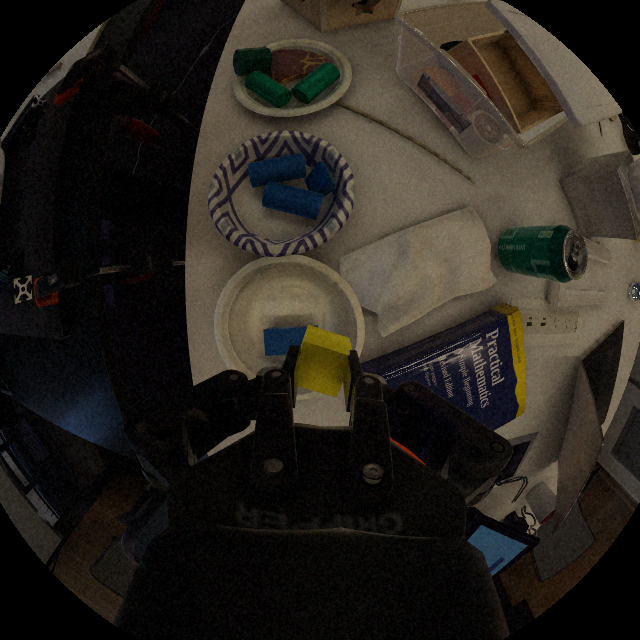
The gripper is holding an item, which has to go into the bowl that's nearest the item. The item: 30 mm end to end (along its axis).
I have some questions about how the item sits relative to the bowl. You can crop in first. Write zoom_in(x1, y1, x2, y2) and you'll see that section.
zoom_in(190, 130, 520, 460)
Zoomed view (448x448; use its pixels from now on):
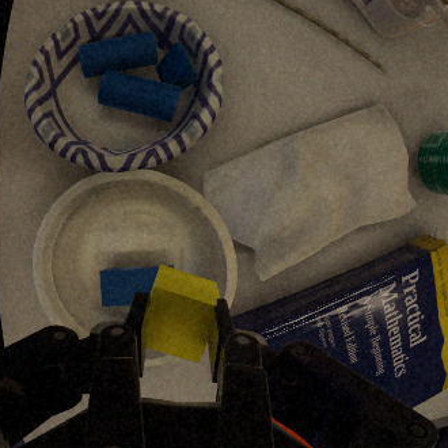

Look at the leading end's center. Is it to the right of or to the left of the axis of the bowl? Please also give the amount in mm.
31.2 mm right

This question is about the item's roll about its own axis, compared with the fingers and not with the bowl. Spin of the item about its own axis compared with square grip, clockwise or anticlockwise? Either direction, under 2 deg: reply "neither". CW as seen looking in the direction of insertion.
Clockwise

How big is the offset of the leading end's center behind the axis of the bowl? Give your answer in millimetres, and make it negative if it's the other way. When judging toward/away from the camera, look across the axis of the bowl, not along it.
-20.3

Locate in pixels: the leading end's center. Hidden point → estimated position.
(179, 299)

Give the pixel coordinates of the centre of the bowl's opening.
(130, 277)

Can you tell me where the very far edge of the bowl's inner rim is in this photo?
(113, 356)

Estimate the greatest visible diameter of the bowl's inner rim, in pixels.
186

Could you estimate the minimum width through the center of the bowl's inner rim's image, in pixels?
176

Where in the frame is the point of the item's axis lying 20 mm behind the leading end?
(178, 316)

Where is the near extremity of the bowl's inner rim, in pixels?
(153, 182)

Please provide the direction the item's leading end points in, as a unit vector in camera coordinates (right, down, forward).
[0.02, -0.29, 0.96]

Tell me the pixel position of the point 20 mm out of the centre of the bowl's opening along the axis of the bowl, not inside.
(126, 286)

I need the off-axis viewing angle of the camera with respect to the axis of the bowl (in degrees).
19.7

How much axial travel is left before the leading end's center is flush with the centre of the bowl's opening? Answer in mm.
Unclear at this size: about 50 to 76 mm. A closer look would settle it.

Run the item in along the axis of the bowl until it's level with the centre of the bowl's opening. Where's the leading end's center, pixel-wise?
(179, 261)

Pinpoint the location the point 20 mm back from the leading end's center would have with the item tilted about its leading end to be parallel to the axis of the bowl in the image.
(179, 315)

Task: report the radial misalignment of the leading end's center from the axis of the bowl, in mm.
37.2

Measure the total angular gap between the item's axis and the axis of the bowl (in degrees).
2.3
